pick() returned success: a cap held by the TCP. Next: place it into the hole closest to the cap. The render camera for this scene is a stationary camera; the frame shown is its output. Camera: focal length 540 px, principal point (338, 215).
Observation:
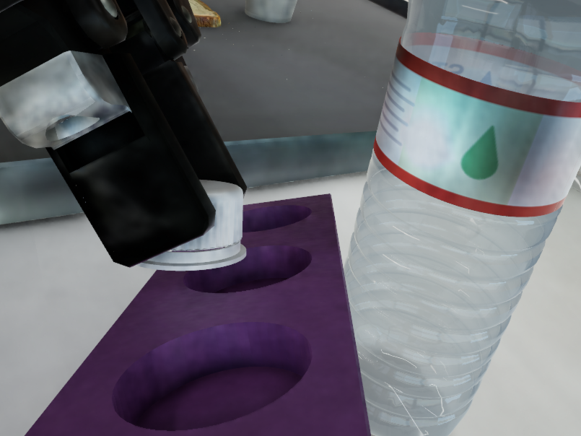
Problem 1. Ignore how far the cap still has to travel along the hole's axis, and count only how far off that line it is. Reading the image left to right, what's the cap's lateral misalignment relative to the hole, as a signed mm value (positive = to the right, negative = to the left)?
-14 mm
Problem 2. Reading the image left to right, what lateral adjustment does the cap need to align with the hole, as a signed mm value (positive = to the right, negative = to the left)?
+14 mm
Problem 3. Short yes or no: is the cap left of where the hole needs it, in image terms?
Yes
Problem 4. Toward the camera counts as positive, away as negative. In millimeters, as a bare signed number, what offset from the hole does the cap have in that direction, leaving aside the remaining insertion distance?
8
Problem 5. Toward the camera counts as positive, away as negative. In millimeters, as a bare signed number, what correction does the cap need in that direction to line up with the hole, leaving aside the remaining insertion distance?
-8
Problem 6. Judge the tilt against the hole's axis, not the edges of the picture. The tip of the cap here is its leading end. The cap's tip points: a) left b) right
a
